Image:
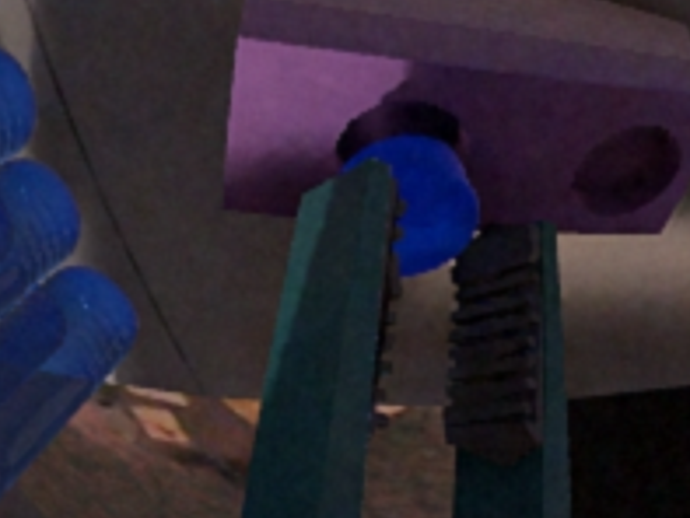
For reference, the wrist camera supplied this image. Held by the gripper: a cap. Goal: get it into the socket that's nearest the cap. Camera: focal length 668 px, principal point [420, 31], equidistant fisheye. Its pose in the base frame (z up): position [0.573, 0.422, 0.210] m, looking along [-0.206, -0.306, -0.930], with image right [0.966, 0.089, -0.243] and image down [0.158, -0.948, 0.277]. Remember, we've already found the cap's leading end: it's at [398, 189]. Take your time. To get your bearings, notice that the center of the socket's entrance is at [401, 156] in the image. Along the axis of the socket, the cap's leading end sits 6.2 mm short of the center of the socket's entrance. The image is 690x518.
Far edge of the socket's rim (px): [409, 204]
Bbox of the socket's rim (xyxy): [333, 100, 467, 205]
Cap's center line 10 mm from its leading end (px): [411, 220]
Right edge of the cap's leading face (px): [462, 171]
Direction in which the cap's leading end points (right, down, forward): [-0.27, -0.45, 0.85]
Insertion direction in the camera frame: [-0.14, -0.48, 0.86]
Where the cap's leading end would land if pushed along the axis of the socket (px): [395, 171]
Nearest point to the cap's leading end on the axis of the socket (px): [404, 175]

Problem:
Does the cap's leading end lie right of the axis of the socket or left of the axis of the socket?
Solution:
Left

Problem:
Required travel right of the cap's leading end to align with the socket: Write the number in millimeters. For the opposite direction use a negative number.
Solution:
2

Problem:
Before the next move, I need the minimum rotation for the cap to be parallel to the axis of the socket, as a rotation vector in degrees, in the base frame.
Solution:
[2, -7, -2]

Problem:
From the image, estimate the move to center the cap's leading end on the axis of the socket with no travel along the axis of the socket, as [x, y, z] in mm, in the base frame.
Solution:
[1.1, 4.2, 0.4]

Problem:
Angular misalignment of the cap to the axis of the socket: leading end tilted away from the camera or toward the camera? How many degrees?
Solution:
1 deg away

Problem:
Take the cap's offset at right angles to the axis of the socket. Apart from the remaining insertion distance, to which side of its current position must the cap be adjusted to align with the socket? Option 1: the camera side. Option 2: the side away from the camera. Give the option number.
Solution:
1
